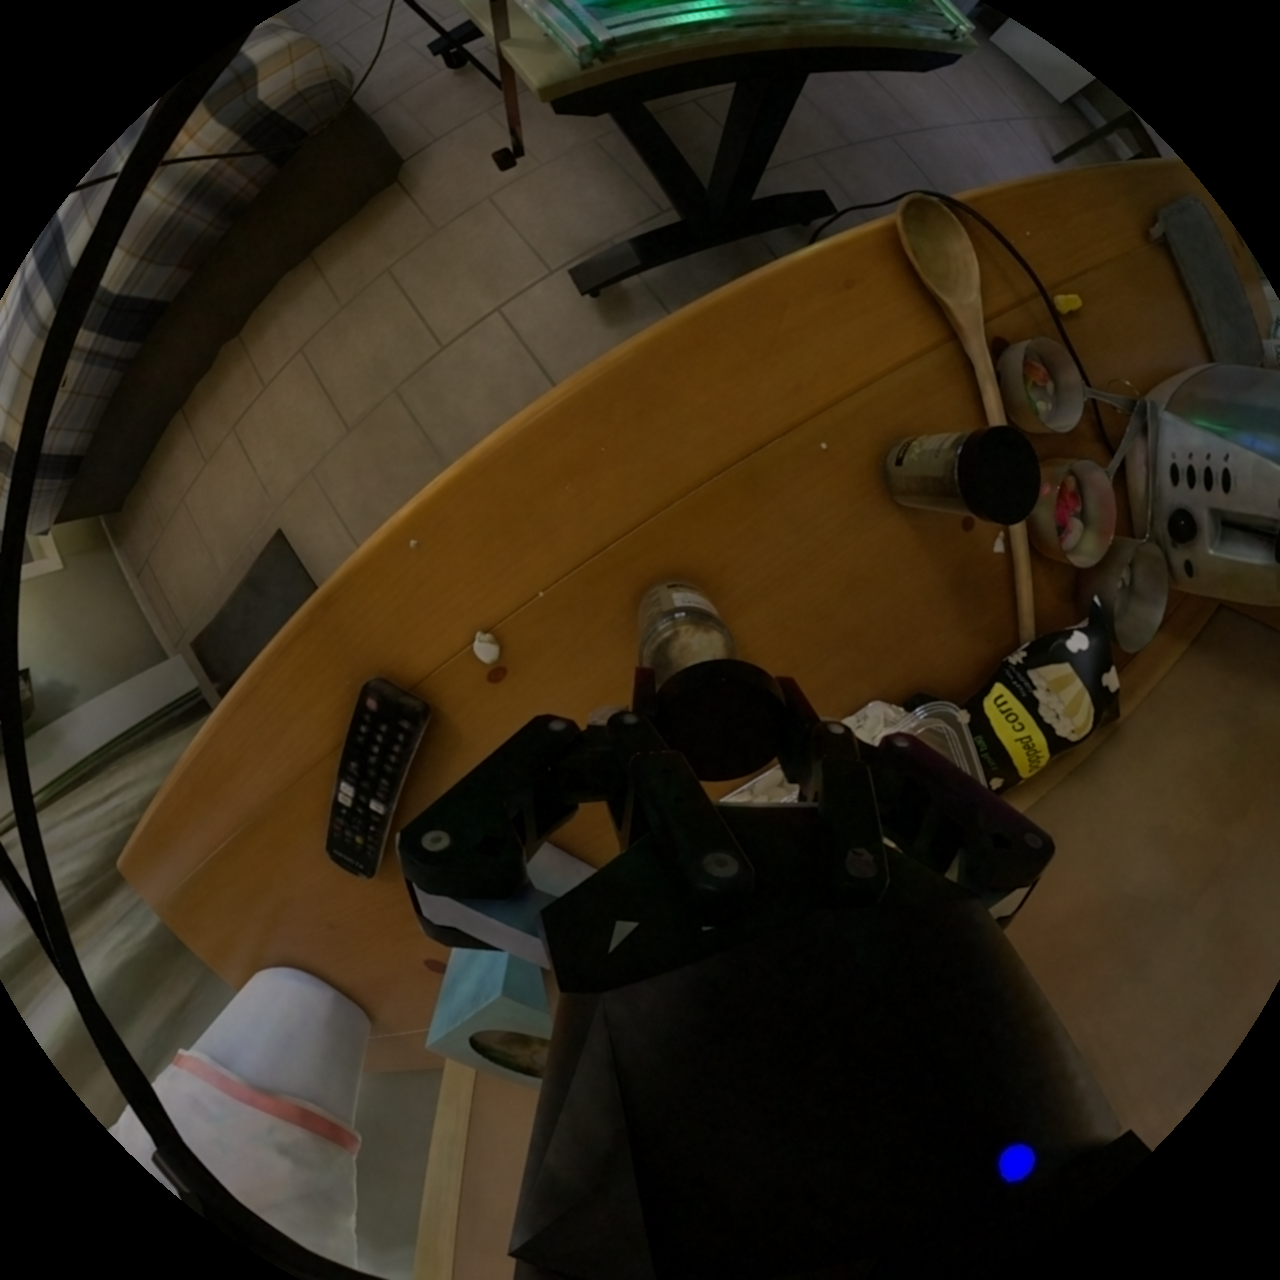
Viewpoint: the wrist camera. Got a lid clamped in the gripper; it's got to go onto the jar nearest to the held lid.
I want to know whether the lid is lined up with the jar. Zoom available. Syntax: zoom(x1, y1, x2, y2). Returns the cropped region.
zoom(550, 570, 820, 840)
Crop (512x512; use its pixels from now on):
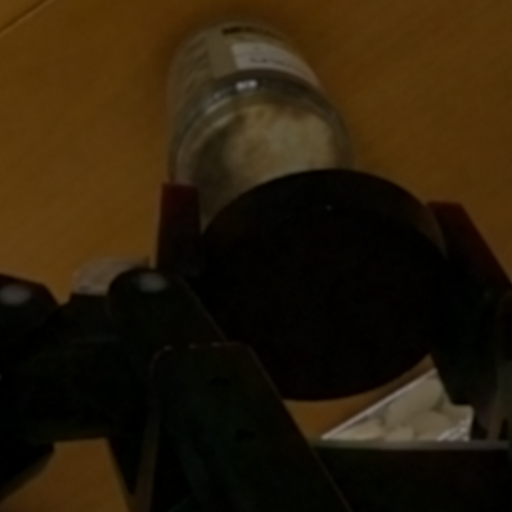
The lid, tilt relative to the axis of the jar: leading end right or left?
Right
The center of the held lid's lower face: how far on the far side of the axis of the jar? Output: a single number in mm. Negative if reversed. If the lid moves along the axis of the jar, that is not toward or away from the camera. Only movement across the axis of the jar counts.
4.4
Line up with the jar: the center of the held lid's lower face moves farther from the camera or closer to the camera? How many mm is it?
Closer, 4.4 mm
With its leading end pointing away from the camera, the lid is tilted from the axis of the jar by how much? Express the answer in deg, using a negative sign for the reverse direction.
-13
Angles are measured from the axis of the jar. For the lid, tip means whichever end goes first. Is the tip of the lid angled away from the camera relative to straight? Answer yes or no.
no
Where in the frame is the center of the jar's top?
(267, 191)
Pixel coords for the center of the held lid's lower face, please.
(318, 272)
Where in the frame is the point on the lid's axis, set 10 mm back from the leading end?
(324, 312)
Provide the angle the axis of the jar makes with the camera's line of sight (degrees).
22 degrees
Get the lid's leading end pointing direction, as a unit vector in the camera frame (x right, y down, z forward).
[0.03, -0.54, 0.84]
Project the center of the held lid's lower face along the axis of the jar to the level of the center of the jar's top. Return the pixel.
(294, 204)
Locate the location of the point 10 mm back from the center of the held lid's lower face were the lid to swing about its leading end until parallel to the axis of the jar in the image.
(328, 299)
